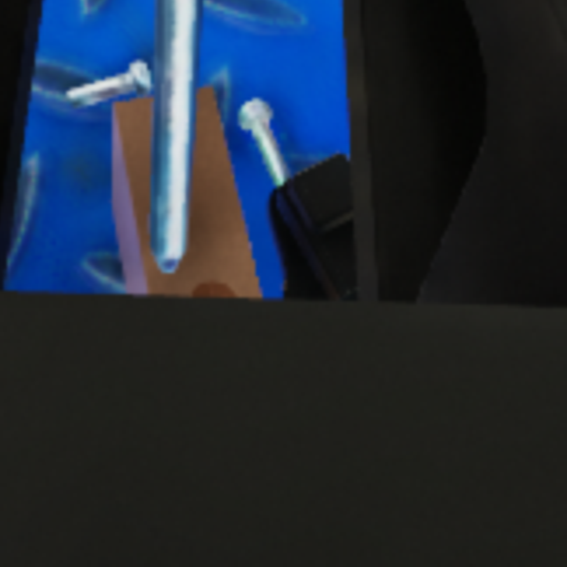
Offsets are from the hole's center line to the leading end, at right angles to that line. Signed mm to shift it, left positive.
-8 mm
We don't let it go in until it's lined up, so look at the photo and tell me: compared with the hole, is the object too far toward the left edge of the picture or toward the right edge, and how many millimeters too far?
Toward the left edge, 8 mm
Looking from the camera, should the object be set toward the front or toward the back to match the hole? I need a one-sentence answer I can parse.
It should be set toward the front.
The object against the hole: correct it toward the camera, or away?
toward the camera
